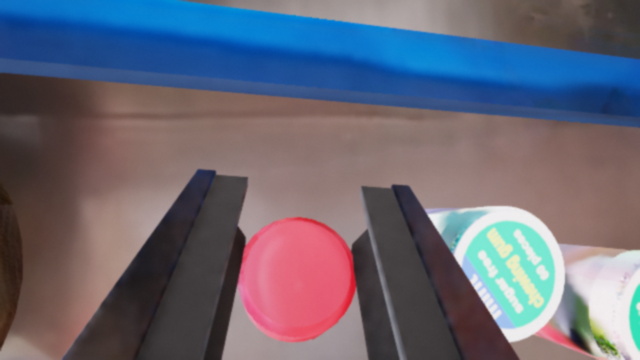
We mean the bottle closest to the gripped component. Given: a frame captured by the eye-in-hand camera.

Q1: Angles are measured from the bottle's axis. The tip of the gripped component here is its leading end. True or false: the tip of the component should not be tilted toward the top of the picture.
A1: False

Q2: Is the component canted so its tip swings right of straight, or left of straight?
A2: Right

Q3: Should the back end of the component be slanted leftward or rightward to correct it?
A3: It should be slanted rightward.

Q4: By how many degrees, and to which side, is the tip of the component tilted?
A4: 6° to the right

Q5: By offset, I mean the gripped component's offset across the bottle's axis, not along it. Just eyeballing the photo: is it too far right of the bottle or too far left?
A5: It's too far left.

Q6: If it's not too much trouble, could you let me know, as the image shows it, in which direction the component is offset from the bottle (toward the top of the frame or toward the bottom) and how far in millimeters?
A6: Toward the top of the frame, 6.9 mm
